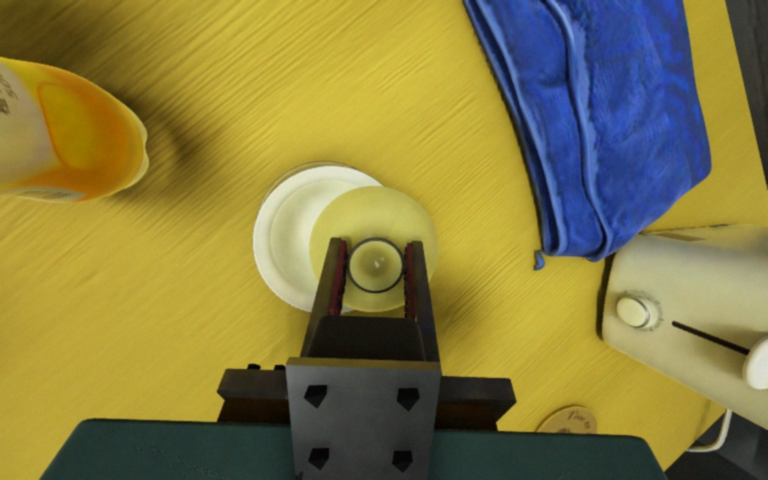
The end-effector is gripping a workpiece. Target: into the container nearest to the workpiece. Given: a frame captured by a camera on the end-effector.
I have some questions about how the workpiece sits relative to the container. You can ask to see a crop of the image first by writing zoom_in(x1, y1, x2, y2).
zoom_in(160, 50, 480, 370)
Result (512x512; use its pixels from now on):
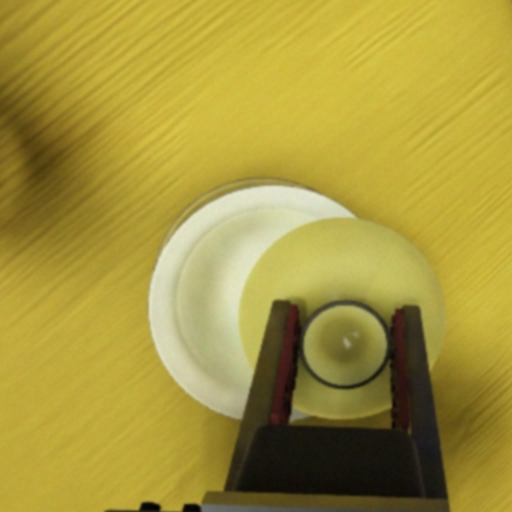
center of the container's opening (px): (279, 309)
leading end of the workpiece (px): (343, 321)
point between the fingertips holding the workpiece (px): (345, 324)
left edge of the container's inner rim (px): (153, 317)
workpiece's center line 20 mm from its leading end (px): (344, 336)
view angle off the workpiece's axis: 14°

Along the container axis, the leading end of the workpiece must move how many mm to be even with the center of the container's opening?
Unclear when looking along the axis: roughly 0 to 14 mm. A side view would help.
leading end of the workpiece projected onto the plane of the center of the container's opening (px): (337, 315)

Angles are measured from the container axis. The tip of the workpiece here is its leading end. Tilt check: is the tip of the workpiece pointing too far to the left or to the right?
right

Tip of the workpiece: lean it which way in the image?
Left

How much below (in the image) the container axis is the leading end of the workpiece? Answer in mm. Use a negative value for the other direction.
3.6

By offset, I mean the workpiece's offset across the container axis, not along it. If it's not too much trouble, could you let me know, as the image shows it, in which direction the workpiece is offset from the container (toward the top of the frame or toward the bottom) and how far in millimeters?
Toward the bottom of the frame, 3.6 mm
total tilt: 12°
